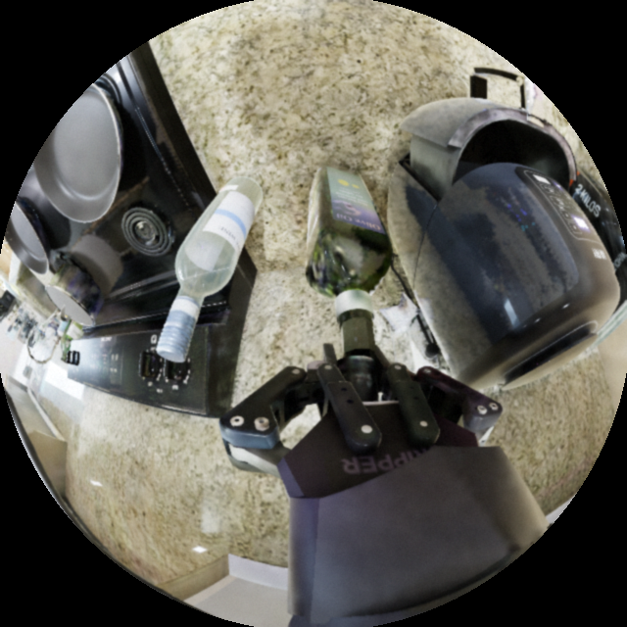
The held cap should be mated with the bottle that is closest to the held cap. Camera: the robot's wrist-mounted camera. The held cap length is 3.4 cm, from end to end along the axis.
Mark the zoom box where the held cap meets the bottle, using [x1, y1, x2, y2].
[300, 320, 400, 420]
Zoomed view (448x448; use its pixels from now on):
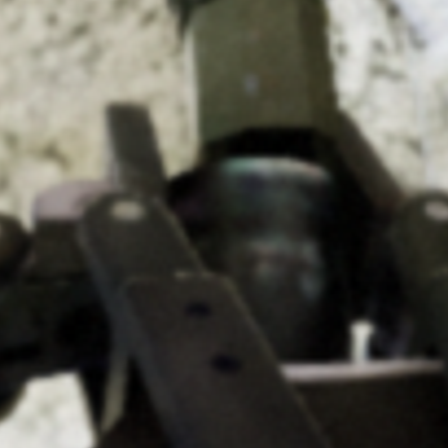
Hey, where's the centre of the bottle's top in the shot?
(267, 157)
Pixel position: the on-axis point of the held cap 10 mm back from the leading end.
(246, 258)
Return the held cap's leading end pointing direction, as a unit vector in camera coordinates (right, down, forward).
[0.01, -0.79, 0.61]
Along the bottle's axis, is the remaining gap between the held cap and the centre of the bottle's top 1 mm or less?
no
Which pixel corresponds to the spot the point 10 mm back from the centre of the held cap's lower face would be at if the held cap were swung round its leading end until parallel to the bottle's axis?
(246, 259)
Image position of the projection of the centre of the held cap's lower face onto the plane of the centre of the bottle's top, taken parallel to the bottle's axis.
(239, 160)
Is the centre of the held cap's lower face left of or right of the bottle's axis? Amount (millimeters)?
left, 4.7 mm
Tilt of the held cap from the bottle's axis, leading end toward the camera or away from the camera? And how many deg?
away, 3 degrees
